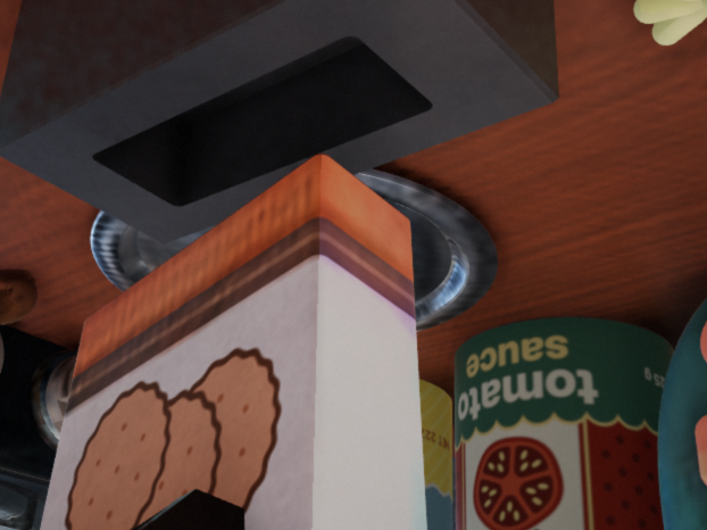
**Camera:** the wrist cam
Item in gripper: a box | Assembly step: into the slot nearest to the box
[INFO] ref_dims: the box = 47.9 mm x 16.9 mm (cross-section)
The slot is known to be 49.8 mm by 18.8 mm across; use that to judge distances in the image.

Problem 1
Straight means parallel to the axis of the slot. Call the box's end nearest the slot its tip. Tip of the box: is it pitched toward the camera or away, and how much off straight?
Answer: Away, 15°
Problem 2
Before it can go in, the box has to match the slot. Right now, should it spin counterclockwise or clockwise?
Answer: clockwise
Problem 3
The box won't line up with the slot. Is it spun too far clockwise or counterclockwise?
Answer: It's spun 6° too far counterclockwise.
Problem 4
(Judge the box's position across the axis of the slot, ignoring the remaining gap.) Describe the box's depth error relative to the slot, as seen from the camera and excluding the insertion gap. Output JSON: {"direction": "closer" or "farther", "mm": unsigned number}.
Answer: {"direction": "farther", "mm": 2.0}
